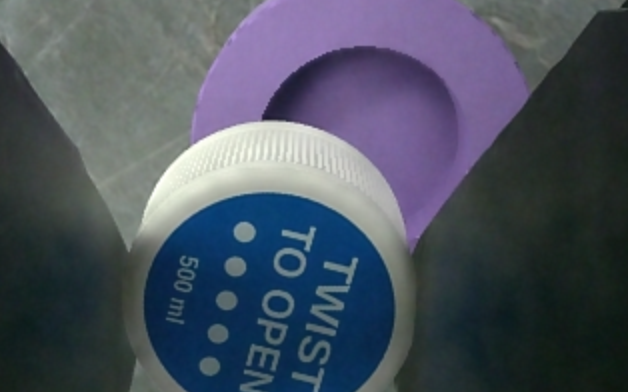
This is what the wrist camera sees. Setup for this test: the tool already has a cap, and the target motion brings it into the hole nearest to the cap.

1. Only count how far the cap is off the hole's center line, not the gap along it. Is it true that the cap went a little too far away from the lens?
Yes

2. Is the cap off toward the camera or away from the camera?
away from the camera

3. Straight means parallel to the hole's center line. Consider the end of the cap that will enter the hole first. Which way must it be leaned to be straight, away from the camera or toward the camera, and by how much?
Away from the camera, 2°

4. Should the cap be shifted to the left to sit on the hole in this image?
No

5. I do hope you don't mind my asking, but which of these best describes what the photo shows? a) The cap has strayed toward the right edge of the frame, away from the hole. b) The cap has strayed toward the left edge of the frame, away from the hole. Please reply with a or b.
b
